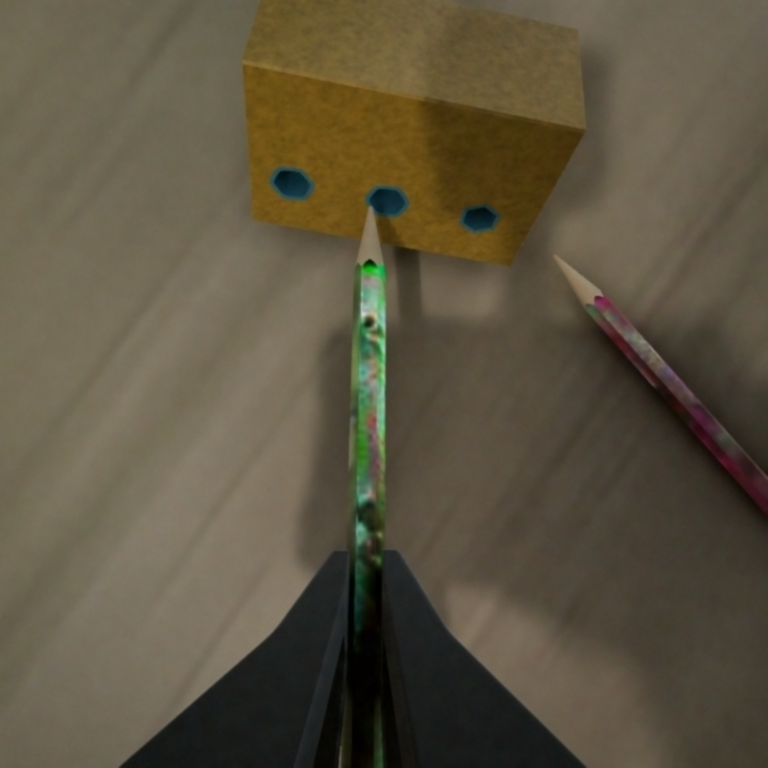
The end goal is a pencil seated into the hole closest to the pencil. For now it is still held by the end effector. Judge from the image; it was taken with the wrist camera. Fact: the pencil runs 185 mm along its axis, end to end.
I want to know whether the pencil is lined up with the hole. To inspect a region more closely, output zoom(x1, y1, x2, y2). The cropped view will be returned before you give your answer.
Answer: zoom(240, 160, 420, 340)
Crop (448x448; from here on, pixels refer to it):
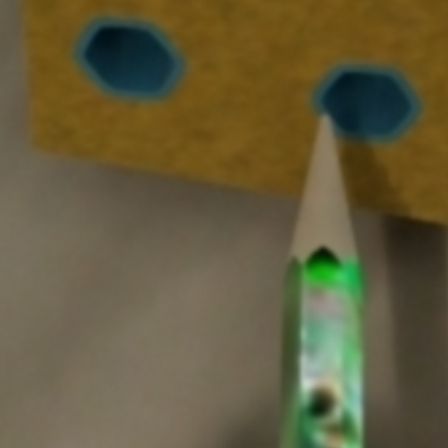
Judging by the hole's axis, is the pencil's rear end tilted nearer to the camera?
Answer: No
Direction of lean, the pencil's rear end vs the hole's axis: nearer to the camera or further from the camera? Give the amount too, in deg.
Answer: 3 degrees further
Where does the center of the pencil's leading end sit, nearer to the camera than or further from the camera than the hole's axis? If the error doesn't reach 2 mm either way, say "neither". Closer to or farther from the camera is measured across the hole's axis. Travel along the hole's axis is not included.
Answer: Nearer
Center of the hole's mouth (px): [366, 104]
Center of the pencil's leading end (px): [325, 118]
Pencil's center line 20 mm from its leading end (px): [323, 285]
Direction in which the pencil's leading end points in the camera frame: [0.00, -0.92, 0.39]
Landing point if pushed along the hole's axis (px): [332, 71]
